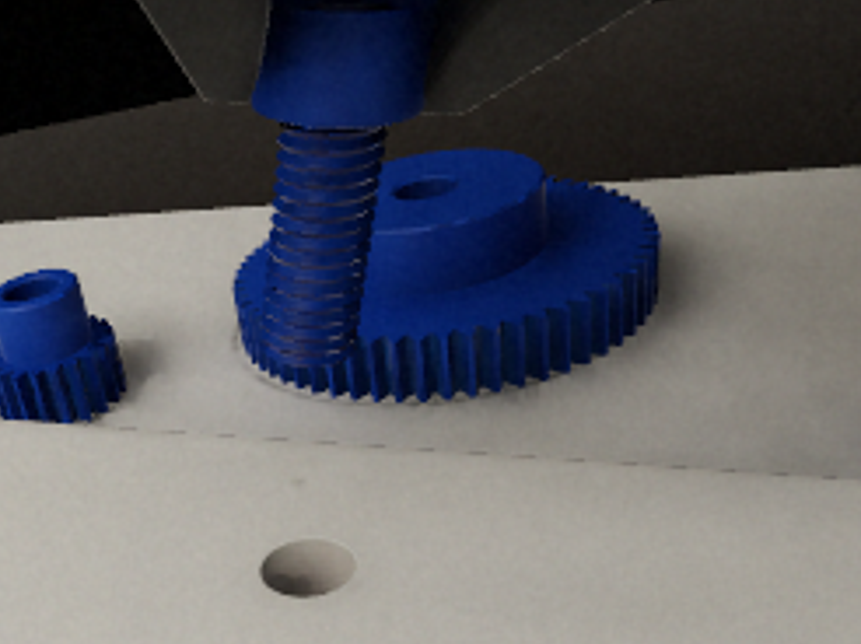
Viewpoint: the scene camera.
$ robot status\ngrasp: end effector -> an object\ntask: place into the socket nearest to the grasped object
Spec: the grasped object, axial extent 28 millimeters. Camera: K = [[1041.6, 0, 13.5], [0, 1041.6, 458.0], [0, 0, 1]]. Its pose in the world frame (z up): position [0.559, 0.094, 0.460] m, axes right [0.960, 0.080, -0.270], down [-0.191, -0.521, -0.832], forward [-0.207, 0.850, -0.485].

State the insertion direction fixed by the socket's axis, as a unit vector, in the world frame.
[0.00, 0.00, -1.00]
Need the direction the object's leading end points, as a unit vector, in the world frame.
[-0.23, 0.01, -0.97]
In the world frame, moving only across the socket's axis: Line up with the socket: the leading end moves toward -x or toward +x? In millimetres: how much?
-x, 3.0 mm
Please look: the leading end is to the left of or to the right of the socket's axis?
Right
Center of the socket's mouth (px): (307, 566)
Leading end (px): (306, 346)
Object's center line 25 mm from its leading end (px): (343, 43)
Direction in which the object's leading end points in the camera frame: [0.04, 0.85, 0.53]
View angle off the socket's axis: 52°
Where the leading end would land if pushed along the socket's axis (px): (338, 560)
